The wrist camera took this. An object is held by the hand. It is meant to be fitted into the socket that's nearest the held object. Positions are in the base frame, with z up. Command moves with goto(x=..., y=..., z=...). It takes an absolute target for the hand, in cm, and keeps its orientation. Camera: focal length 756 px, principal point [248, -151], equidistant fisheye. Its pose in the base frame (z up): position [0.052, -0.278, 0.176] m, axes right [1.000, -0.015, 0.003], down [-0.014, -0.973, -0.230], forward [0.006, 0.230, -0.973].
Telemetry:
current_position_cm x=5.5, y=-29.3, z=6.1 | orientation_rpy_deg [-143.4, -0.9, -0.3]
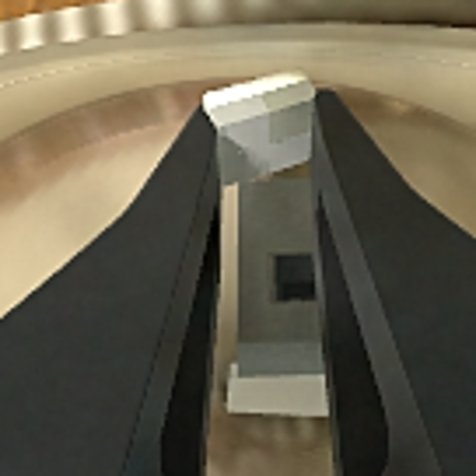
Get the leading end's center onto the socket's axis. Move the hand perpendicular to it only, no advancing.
goto(x=6.7, y=-29.5, z=6.3)
